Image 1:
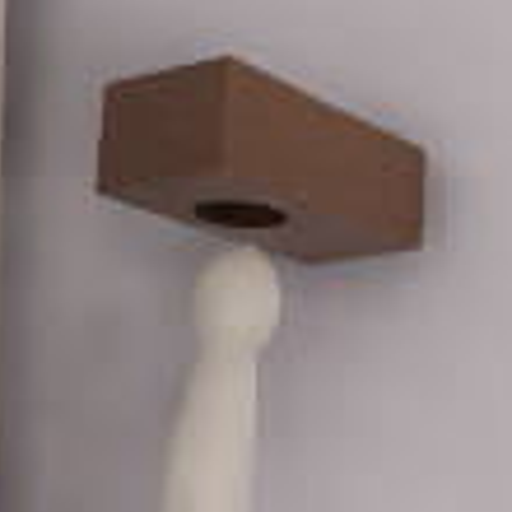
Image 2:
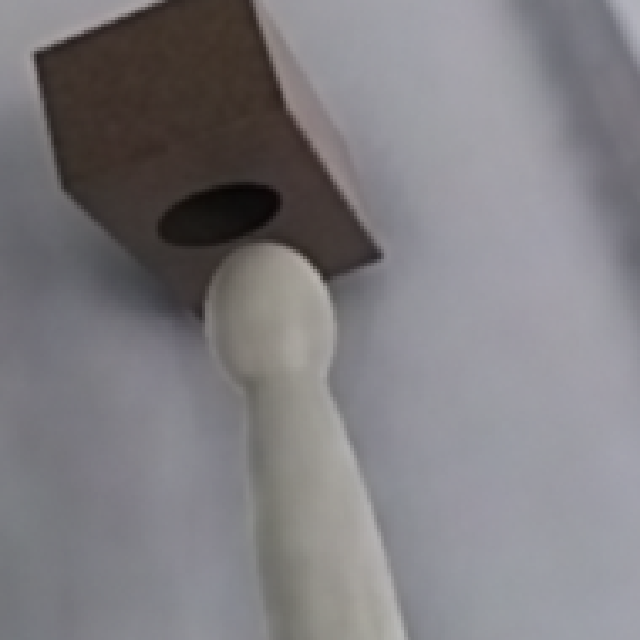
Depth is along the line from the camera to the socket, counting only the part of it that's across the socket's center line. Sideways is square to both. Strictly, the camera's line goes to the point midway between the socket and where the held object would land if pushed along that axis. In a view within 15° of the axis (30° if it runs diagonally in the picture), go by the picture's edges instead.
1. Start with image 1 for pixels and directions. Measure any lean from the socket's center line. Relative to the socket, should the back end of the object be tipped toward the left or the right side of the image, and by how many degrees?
Toward the right side, 4.2 degrees

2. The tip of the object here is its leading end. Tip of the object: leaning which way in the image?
Right

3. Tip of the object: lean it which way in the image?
Left

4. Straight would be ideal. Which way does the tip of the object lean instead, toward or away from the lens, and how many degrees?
Toward the lens, 1.9°

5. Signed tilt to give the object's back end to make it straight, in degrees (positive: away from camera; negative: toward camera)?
-1.9°

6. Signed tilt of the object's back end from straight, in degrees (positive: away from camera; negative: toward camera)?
+1.9°

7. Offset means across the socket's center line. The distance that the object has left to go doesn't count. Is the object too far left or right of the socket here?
right

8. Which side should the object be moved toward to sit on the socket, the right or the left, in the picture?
left

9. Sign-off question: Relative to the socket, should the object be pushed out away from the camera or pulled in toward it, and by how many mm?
Out away from the camera, 4.2 mm

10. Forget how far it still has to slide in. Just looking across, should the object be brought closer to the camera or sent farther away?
farther away
